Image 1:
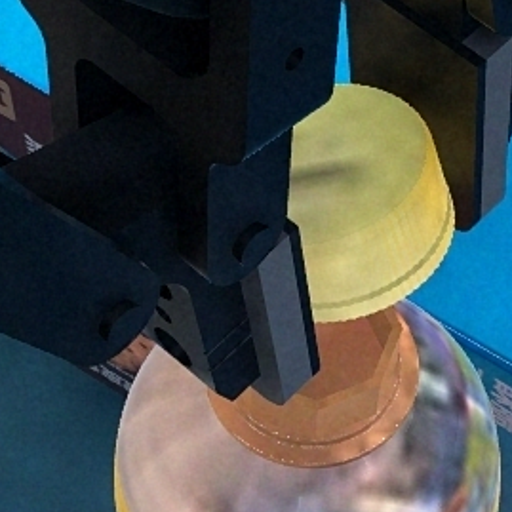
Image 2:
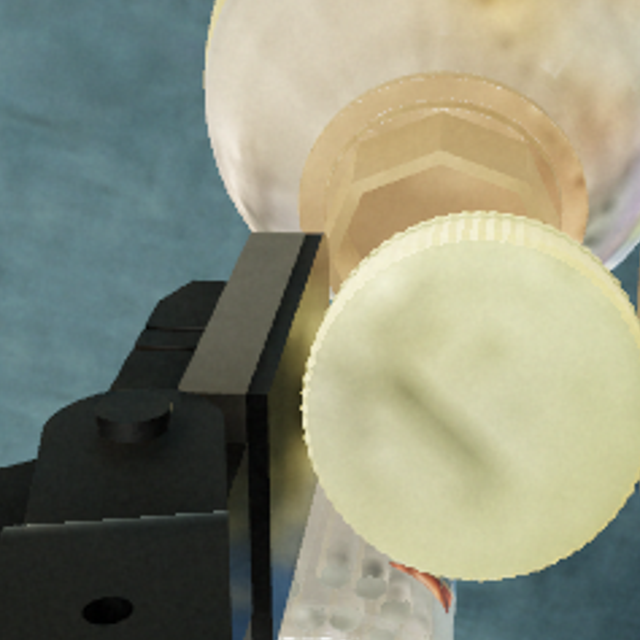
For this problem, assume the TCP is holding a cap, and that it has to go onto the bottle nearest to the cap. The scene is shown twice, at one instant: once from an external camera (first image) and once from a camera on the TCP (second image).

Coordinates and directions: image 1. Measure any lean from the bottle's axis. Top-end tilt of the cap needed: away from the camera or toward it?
The top end needs tilting 12° toward the camera.
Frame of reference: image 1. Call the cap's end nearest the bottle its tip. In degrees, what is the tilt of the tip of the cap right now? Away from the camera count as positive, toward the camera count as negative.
-12°
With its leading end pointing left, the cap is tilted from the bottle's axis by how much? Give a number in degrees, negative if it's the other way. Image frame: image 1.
-16
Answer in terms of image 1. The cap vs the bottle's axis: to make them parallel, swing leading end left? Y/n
yes
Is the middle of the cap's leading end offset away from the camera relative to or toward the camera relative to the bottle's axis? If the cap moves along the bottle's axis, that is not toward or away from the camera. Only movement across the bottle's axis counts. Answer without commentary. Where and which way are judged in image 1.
away
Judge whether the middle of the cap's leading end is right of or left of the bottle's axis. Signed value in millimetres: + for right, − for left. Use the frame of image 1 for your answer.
2.5
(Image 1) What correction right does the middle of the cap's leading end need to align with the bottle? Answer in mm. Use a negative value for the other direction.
-2.5
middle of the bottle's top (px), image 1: [314, 329]
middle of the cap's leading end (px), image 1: [341, 234]
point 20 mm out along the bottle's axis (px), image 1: [319, 260]
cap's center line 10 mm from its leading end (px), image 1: [324, 181]
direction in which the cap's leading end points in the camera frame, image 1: [0.17, 0.62, 0.76]
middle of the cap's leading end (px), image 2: [481, 376]
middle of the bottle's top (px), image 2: [441, 262]
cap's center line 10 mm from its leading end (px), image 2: [481, 401]
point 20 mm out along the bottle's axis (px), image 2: [438, 364]
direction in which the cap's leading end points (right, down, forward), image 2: [-0.04, -0.07, 1.00]
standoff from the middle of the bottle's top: 21.9 mm
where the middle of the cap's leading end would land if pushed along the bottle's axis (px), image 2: [479, 263]
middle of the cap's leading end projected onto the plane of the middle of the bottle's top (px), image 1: [333, 311]
